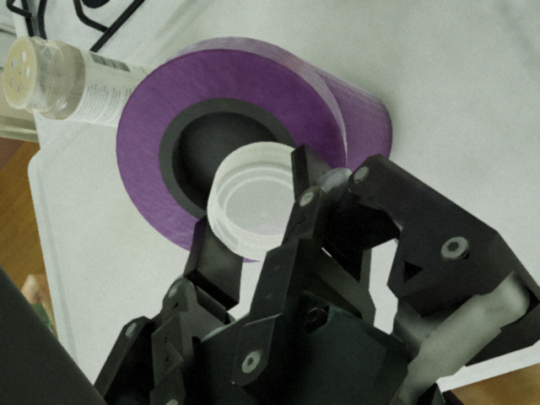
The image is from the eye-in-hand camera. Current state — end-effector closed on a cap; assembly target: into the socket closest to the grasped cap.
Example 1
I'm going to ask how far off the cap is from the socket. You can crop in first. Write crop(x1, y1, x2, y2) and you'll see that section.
crop(180, 40, 490, 350)
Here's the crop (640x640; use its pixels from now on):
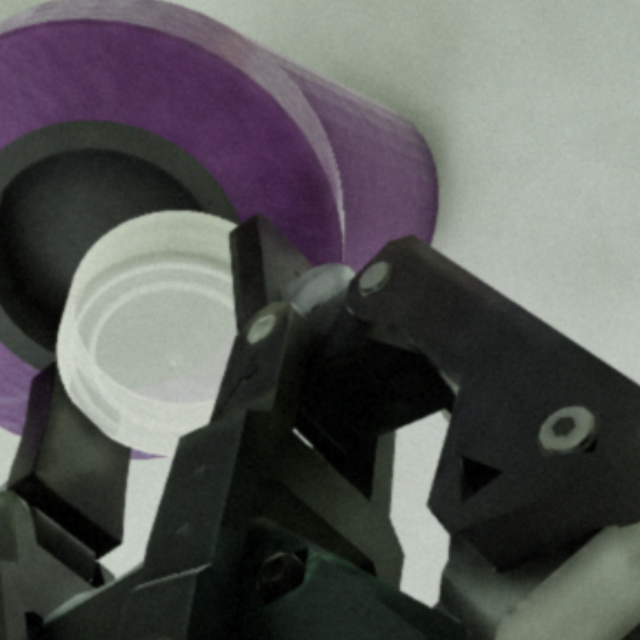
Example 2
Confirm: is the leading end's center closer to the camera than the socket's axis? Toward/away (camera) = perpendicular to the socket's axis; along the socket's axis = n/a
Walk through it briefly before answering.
Leading end at (180, 313), socket at (101, 263)
Gap along the axis ≈ 5.5 mm
Pushed straight in, it lands at (184, 300)
Its miss has a component of 7.3 px farther from the camera
Scale that way ≈ 4.46 px/mm
Offset = 7.3 / 4.46 = 1.6 mm
Final answer: no
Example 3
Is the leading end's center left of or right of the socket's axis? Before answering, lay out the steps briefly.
Leading end at (180, 313), socket at (101, 263)
Gap along the axis ≈ 5.5 mm
Pushed straight in, it lands at (184, 300)
Its miss has a component of 90.8 px right
Scale that way ≈ 5.04 px/mm
Offset = 90.8 / 5.04 = 18.0 mm
Final answer: right
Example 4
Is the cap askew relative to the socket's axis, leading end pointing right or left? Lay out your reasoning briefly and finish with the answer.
Leading end at (180, 313)
10 mm back along its center line: (178, 339)
If it were straight, that would be at (174, 338)
The difference has a component of 4.1 px right
At about 5.34 px/mm, that's 4.1 / 5.34 = 0.8 mm
Its rear end leans asin(0.8 / 10) = 5° that way, so its leading end points left
Final answer: left
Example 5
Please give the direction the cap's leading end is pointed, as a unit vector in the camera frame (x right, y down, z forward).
[0.05, -0.50, 0.86]
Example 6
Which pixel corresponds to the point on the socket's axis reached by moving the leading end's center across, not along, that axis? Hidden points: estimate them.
(95, 275)
